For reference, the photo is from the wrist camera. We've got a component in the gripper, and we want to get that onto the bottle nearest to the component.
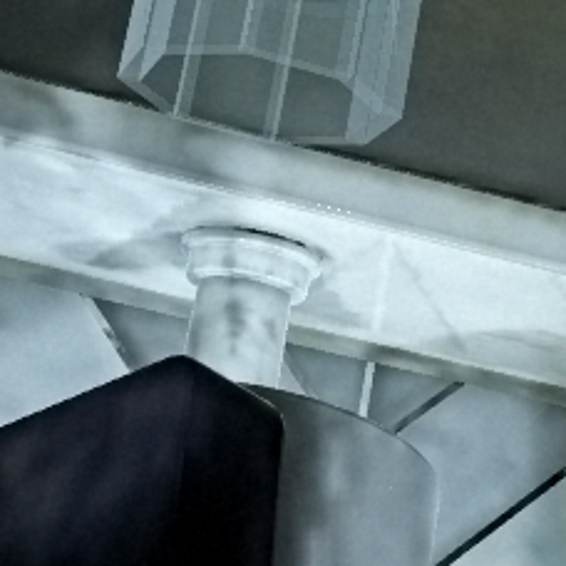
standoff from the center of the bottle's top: 22.2 mm
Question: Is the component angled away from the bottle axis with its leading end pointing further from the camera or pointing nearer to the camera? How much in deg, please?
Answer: further, 12.0 degrees
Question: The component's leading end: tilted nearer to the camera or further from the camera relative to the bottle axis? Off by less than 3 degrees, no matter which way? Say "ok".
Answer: further
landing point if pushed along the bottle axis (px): (309, 110)
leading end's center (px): (245, 460)
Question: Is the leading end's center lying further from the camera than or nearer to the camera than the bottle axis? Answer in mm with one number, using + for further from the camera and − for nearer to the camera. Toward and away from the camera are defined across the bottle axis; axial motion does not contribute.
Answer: 0.3
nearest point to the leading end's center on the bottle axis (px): (190, 449)
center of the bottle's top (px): (257, 98)
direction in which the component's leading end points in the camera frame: [0.16, -0.81, 0.57]
